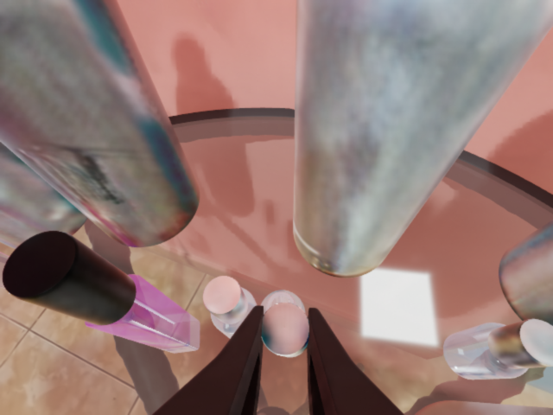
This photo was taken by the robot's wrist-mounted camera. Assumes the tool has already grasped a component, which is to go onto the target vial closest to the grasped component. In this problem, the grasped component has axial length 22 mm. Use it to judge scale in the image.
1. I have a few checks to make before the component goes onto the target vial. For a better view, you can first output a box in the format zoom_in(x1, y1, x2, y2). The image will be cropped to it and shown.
zoom_in(220, 225, 410, 415)
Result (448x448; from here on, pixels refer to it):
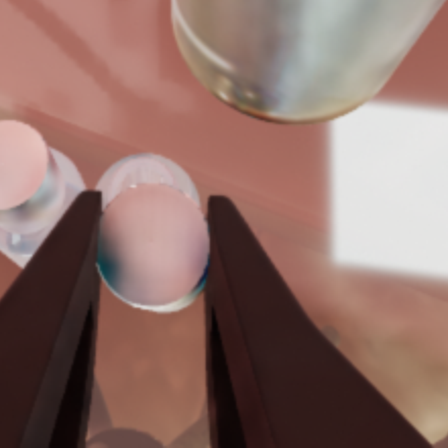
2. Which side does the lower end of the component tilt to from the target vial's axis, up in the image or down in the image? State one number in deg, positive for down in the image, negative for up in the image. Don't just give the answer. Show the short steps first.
Lower end at (163, 257)
20 mm back along its center line: (152, 244)
If it were straight, that would be at (162, 236)
The difference has a component of 7.7 px down in the image
At about 7.42 px/mm, that's 7.7 / 7.42 = 1.0 mm
Its rear end leans asin(1.0 / 20) = 3° that way, so its lower end points up in the image
=> -3
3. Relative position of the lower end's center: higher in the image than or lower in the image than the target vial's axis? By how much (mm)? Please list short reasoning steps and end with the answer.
Lower end at (163, 257), target vial at (143, 189)
Gap along the axis ≈ 10.6 mm
Pushed straight on, it lands at (163, 265)
Its miss has a component of 76.7 px down in the image
Scale that way ≈ 5.67 px/mm
Offset = 76.7 / 5.67 = 13.5 mm
=> lower, 13.5 mm
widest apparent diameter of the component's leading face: 107 px
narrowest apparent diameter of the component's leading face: 98 px
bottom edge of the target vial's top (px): (143, 223)
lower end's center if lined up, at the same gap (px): (141, 175)
